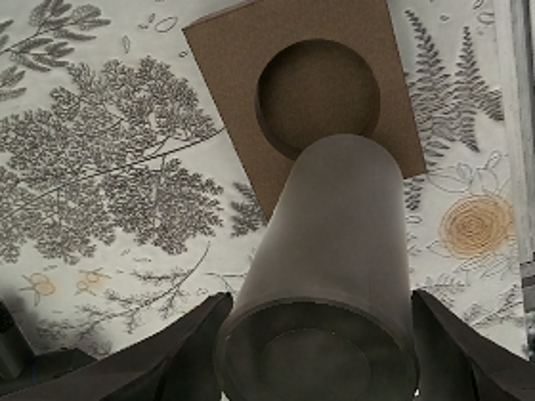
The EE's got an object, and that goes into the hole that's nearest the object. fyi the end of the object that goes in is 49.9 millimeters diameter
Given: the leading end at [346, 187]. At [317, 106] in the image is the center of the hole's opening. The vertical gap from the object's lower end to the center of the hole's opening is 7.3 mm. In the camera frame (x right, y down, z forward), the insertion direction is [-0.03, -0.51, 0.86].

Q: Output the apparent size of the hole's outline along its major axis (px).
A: 127 px
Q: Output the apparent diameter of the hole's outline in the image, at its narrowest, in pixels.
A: 126 px
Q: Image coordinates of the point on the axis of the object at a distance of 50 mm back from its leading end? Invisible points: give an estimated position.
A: [336, 246]
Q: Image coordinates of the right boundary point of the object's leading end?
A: [402, 183]
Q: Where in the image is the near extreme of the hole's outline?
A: [308, 39]
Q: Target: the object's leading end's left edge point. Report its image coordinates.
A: [291, 191]
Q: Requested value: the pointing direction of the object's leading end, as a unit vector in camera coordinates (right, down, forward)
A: [0.10, -0.51, 0.85]
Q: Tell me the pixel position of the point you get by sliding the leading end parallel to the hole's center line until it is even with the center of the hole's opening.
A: [345, 181]
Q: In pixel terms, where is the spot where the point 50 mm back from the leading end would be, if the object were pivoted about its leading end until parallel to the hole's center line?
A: [355, 245]
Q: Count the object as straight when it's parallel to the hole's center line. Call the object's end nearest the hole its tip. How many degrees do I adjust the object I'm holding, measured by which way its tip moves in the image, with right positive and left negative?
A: -8°
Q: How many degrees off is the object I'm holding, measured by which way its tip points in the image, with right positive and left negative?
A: 8°
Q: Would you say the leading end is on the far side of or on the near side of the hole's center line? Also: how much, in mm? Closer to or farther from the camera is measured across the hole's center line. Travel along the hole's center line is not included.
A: far side, 35 mm
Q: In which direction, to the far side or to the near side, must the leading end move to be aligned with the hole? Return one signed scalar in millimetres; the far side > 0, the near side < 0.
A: -35
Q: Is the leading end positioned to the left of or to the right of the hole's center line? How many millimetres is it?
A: right, 8 mm
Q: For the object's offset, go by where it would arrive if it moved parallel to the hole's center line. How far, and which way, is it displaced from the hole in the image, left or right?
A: 8 mm right
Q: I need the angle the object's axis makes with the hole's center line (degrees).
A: 8°
